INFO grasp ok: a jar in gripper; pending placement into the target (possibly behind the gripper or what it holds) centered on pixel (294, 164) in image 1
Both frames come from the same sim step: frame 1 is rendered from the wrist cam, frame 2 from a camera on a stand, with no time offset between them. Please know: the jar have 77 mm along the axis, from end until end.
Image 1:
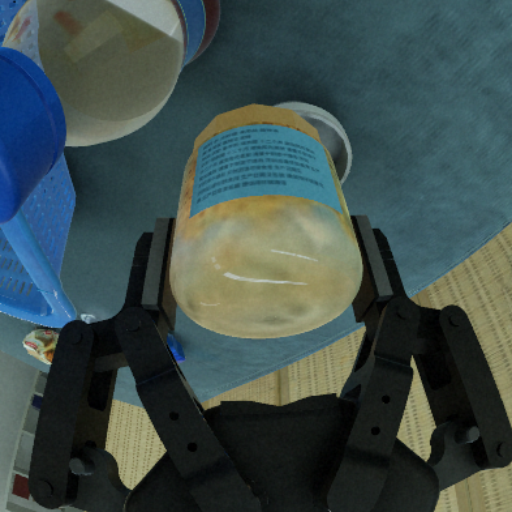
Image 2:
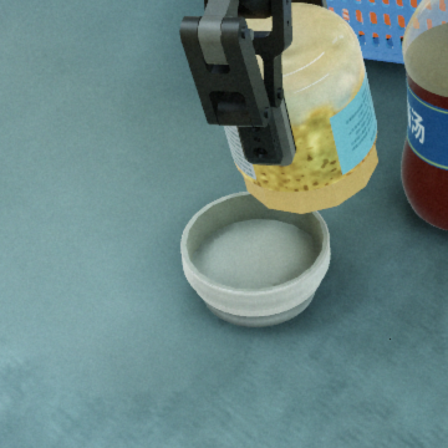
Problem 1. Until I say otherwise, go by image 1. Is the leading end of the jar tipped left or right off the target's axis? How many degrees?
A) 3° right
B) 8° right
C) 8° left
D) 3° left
D
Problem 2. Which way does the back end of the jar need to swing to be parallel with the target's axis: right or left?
Left
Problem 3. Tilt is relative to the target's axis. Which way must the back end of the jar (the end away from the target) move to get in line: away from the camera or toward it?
Toward it
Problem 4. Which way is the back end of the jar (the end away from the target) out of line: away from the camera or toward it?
Away from the camera
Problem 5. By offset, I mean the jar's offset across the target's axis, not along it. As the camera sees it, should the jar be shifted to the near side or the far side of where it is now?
the far side
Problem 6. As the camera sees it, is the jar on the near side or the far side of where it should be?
the near side
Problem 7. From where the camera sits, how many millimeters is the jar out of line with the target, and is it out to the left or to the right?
19.3 mm, to the left
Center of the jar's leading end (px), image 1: [258, 161]
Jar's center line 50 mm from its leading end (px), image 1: [264, 250]
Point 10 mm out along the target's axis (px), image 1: [296, 173]
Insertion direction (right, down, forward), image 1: [-0.01, -0.59, 0.81]
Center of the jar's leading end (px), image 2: [310, 164]
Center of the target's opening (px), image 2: [254, 240]
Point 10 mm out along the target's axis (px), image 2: [253, 224]
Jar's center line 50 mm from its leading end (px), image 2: [290, 85]
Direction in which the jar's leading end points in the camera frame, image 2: [0.26, 0.67, 0.69]
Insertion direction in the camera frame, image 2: [0.13, 0.71, 0.69]
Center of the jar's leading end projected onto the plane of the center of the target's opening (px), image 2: [313, 214]
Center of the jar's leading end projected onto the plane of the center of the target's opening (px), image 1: [259, 128]
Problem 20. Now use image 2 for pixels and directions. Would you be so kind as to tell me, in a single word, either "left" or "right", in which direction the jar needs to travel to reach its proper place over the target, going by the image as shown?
left
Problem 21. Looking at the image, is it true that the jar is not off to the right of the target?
No
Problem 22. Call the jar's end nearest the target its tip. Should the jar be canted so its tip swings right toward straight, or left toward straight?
Left
